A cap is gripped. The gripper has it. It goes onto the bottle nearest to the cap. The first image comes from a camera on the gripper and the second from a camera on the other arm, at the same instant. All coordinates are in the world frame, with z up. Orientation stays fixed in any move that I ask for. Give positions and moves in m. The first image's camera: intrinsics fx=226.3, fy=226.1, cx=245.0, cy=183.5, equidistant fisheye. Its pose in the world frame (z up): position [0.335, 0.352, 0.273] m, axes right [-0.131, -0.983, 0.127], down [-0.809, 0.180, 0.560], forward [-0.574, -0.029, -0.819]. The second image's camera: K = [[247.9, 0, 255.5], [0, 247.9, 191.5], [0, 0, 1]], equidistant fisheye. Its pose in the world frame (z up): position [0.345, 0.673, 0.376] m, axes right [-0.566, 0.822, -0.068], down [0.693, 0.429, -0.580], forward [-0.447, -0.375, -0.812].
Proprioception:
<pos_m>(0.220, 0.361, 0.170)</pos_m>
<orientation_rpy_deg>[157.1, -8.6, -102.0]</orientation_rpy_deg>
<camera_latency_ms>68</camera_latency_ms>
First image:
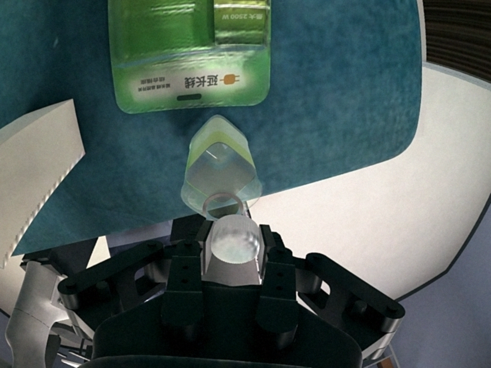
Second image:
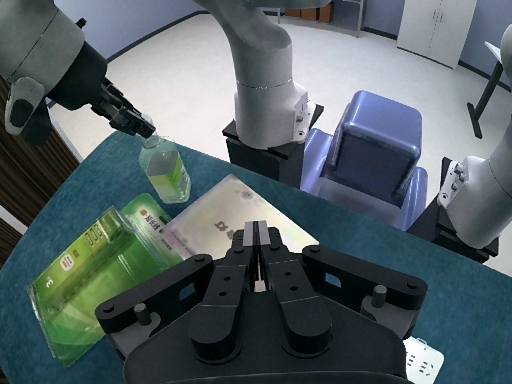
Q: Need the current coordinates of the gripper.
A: (0.220, 0.361, 0.170)

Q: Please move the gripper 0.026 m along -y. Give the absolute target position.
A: (0.220, 0.335, 0.170)

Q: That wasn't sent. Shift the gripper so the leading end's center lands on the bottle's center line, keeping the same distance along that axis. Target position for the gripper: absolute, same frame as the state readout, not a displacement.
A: (0.221, 0.369, 0.170)
